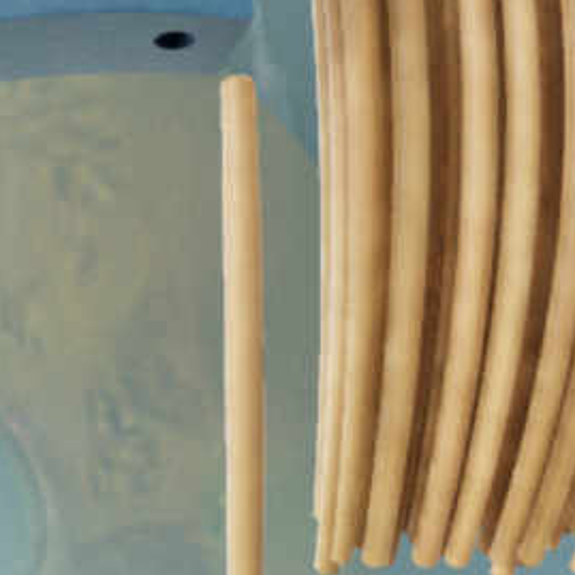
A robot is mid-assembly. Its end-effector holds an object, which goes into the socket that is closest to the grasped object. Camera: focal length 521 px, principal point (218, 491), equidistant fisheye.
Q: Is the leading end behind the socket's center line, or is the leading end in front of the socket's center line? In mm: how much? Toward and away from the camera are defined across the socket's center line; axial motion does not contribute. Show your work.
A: Leading end at (237, 79), socket at (174, 40)
Gap along the axis ≈ 8.3 mm
Pushed straight in, it lands at (236, 37)
Its miss has a component of 1.7 px toward the viewer
Scale that way ≈ 2.71 px/mm
Offset = 1.7 / 2.71 = 0.6 mm
=> in front, 0.6 mm
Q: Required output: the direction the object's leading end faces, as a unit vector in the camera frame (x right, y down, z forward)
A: [-0.02, -0.93, -0.36]
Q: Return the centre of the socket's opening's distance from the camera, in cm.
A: 9.4 cm
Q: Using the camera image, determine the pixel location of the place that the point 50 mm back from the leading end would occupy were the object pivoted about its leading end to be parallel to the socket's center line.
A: (245, 381)
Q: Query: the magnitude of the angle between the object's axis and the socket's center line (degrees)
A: 0 deg
